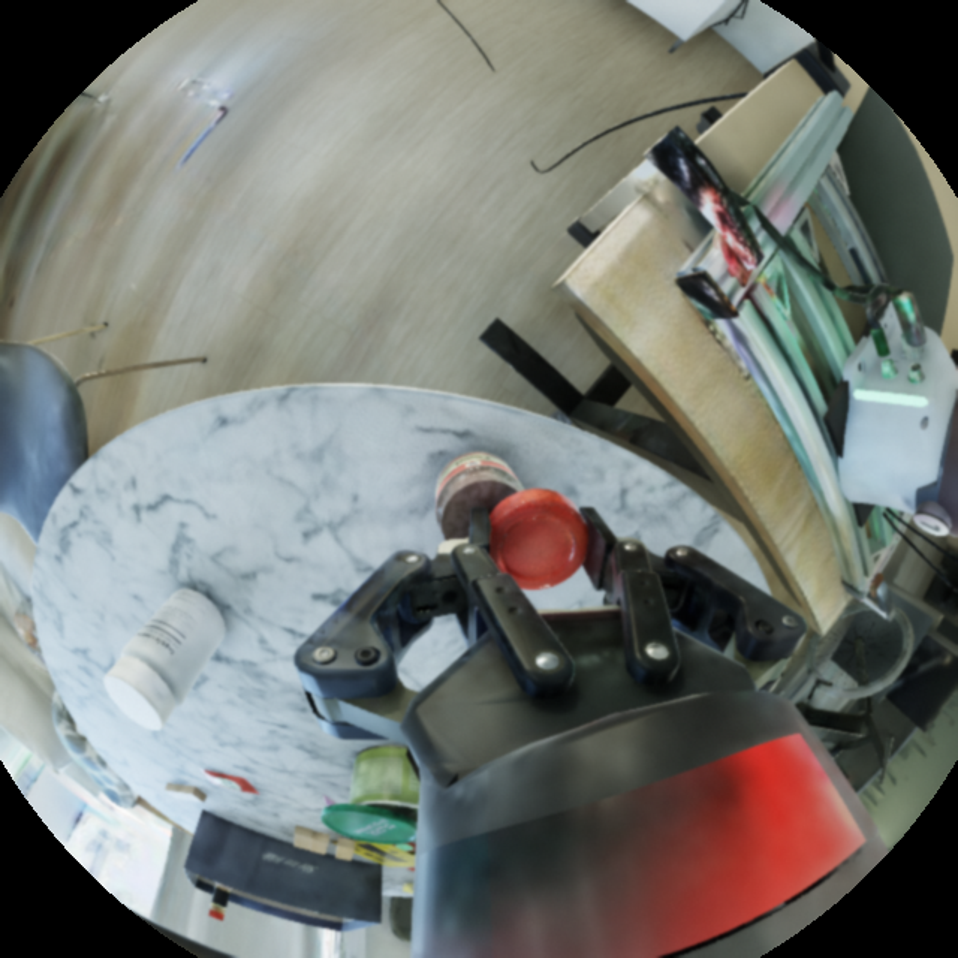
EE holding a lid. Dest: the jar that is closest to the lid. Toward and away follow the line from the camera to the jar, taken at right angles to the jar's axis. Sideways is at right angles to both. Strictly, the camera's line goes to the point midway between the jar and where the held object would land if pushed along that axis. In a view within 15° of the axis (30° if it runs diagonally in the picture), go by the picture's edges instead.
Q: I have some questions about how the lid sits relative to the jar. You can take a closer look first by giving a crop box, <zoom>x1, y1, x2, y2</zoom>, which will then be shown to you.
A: <zoom>390, 370, 640, 620</zoom>
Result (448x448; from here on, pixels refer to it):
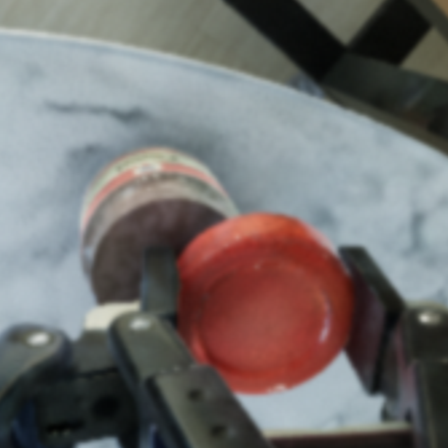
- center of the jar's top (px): (171, 275)
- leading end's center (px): (257, 294)
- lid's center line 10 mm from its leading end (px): (263, 316)
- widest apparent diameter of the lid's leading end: 178 px
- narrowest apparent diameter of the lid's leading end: 151 px
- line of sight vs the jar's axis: 24°
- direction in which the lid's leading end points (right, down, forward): [0.00, -0.38, 0.92]
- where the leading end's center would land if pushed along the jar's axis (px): (250, 282)
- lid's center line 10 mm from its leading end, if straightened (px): (268, 312)

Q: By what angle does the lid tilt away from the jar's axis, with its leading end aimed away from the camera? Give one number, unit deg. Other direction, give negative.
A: -3

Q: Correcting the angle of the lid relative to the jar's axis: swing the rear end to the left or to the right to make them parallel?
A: right

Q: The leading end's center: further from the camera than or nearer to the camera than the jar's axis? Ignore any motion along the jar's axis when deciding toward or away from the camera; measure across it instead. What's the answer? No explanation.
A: further

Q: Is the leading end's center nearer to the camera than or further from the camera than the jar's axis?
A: further
